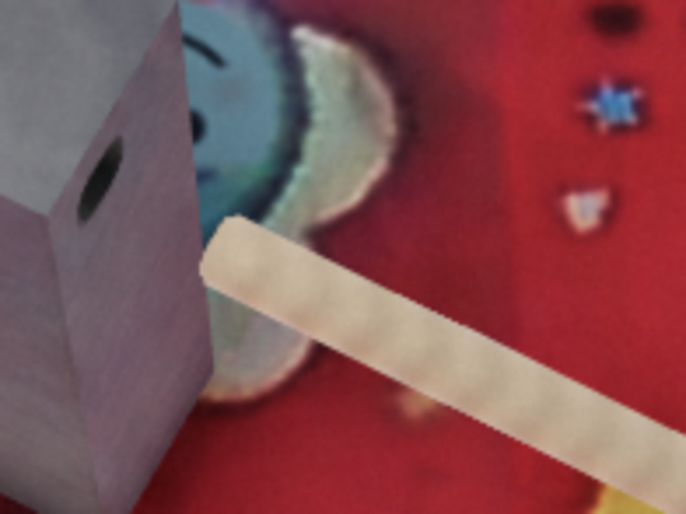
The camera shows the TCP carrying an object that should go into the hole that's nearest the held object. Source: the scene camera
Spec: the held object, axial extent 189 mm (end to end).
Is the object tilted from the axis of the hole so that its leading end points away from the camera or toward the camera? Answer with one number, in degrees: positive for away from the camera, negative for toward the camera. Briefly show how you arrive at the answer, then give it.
If it were straight, the object would be seen about 78° from end-on
It's seen about 79° from end-on
Its back end leans 79 - 78 = 1° away from the camera, so its leading end points toward the camera
Answer: -1
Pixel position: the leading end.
(214, 246)
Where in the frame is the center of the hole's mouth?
(100, 180)
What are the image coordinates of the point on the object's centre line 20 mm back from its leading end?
(488, 382)
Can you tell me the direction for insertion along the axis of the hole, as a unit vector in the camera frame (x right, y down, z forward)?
[-0.85, -0.45, 0.27]
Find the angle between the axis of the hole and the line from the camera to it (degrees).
76
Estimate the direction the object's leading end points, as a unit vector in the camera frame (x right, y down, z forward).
[-0.85, -0.46, 0.26]
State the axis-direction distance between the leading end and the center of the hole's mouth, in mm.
9.4
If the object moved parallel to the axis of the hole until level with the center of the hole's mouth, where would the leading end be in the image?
(88, 184)
